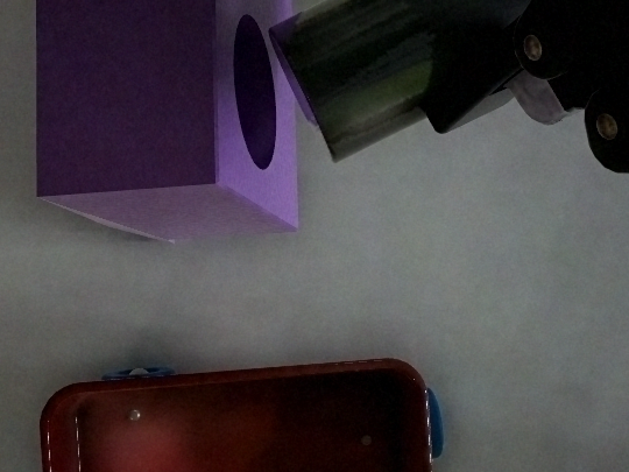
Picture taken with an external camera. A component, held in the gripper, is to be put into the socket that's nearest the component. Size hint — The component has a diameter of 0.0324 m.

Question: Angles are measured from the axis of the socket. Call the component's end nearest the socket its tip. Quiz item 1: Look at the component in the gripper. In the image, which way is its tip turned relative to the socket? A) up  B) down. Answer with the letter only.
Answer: B
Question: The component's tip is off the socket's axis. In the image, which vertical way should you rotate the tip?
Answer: Up
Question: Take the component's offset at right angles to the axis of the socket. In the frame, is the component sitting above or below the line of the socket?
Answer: Below
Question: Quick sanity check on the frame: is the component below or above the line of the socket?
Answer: Below
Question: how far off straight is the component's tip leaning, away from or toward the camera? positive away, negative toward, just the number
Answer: -16°
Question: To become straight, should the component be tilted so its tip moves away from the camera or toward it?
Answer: It should be tilted so its tip moves away from the camera.
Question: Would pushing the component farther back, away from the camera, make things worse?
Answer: No
